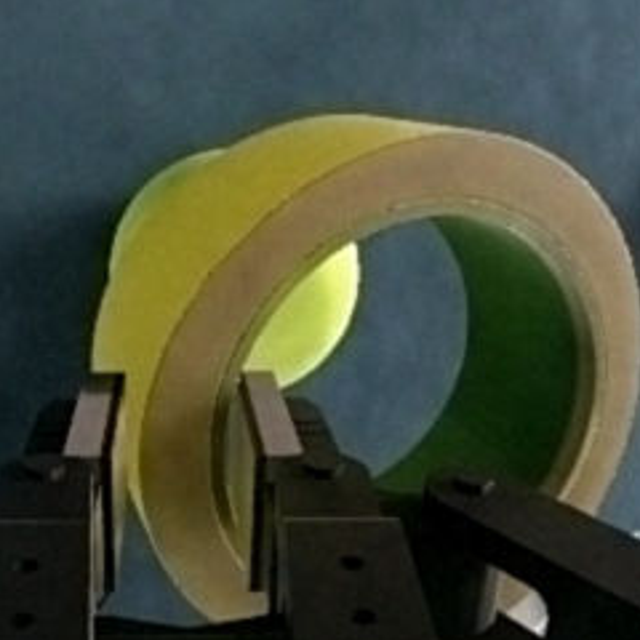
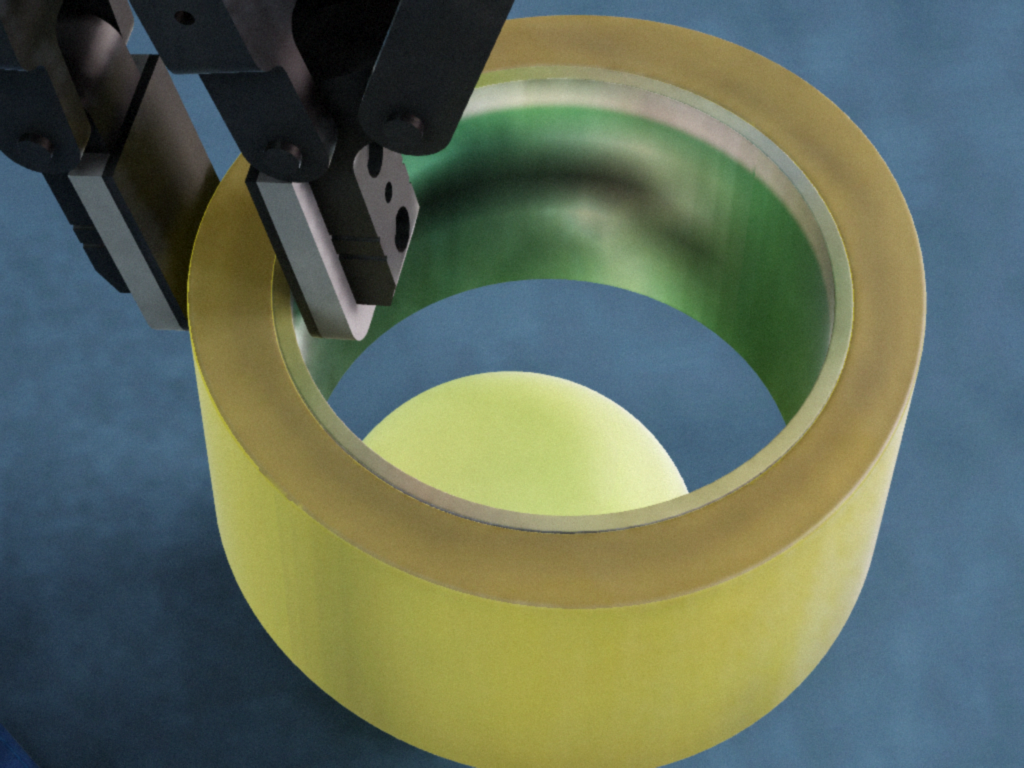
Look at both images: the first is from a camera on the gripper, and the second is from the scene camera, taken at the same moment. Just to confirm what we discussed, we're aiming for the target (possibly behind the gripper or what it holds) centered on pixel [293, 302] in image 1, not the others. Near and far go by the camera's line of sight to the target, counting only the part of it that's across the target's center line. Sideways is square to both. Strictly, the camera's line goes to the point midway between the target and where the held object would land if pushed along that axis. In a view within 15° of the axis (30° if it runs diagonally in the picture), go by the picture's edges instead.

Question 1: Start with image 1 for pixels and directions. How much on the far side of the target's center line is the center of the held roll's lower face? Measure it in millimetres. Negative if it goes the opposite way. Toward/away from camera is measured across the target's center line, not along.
5
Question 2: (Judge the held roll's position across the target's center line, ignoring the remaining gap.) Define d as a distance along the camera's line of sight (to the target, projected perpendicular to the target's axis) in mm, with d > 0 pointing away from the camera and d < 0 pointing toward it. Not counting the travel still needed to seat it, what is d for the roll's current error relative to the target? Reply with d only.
5
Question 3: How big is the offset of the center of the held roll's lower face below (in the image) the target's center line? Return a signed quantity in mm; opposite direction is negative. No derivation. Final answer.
6
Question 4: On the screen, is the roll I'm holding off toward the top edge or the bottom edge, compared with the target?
bottom
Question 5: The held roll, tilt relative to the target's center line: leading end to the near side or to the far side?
far side
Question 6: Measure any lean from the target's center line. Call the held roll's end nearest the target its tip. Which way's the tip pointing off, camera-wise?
Away from the camera.
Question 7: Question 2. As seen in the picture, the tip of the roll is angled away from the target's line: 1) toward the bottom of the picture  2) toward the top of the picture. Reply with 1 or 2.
2
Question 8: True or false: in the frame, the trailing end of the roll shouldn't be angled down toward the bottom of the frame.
True
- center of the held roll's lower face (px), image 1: (323, 345)
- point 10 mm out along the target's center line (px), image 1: (315, 312)
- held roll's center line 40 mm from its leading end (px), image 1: (405, 407)
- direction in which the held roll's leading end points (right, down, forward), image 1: [-0.20, -0.19, 0.96]
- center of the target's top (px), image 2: (540, 466)
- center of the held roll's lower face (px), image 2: (554, 473)
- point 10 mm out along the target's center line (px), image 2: (551, 434)
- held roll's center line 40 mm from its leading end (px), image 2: (561, 321)
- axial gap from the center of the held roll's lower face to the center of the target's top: 11 mm
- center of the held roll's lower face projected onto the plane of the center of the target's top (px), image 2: (542, 509)
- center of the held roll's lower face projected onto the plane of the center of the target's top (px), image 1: (299, 332)
